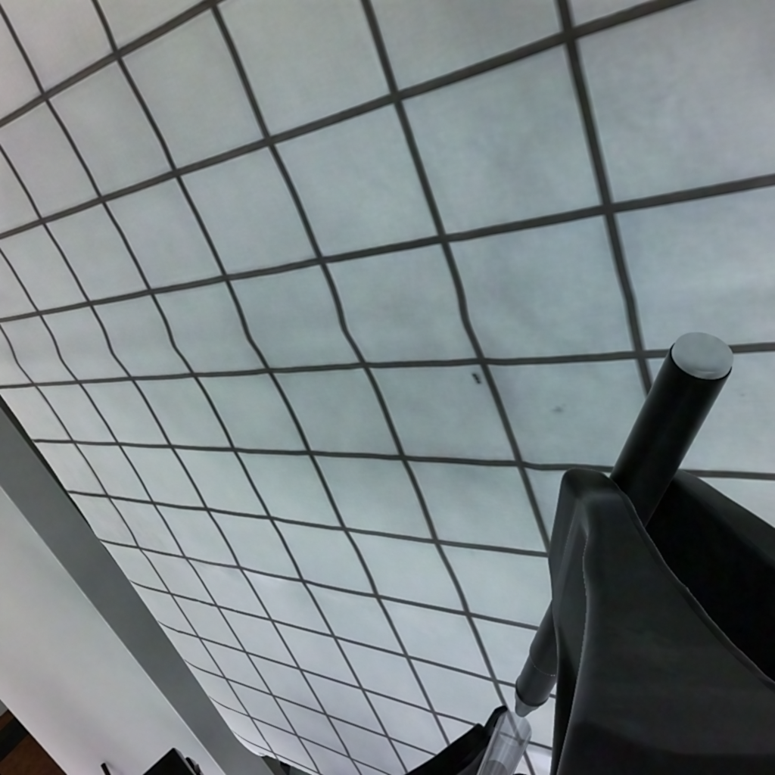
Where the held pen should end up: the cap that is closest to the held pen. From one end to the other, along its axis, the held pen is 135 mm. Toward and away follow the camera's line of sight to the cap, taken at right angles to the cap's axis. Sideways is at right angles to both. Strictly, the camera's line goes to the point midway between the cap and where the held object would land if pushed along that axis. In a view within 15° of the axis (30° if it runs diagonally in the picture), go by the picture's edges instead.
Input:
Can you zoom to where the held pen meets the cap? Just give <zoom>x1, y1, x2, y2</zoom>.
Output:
<zoom>460, 630, 600, 770</zoom>
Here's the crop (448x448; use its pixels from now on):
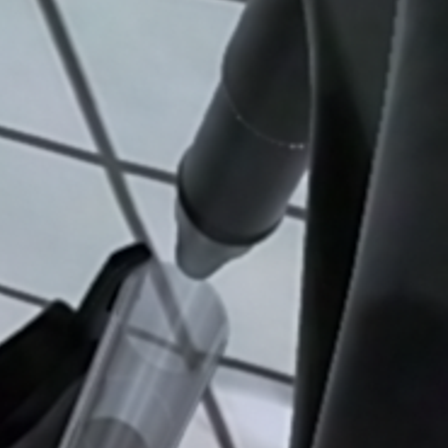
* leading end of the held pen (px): (195, 259)
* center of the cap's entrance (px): (172, 318)
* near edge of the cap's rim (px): (152, 364)
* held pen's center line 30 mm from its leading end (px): (267, 118)
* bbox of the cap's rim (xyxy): [120, 266, 225, 372]
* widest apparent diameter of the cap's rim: 113 px
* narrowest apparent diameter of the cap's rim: 96 px
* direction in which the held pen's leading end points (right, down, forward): [-0.04, 0.68, 0.73]
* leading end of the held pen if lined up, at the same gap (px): (198, 258)
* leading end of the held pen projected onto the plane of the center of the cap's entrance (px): (169, 319)
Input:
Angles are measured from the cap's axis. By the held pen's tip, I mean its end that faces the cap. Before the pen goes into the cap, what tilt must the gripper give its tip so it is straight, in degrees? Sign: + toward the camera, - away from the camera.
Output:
+6°
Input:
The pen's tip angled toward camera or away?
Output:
away
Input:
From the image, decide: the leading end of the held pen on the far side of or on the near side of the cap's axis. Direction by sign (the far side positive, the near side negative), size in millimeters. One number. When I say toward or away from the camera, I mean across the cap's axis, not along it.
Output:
-0.2
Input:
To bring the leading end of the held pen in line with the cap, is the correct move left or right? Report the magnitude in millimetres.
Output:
right, 0.2 mm
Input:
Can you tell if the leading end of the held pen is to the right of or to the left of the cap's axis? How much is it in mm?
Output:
left, 0.2 mm
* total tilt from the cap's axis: 6 degrees
